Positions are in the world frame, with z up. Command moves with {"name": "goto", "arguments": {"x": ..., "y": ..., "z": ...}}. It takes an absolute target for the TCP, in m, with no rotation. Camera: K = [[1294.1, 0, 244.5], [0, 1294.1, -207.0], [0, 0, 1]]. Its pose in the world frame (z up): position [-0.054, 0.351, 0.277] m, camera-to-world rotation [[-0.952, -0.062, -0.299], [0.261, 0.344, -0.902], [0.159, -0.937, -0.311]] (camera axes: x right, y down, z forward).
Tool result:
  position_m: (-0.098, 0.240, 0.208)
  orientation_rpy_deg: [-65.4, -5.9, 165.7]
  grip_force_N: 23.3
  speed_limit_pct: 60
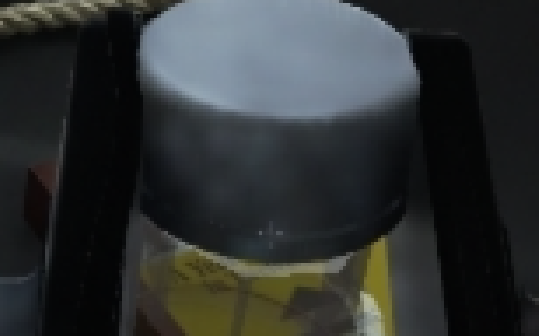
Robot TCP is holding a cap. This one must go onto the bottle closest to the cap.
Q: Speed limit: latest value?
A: 60%
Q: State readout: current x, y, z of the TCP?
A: (-0.098, 0.240, 0.208)
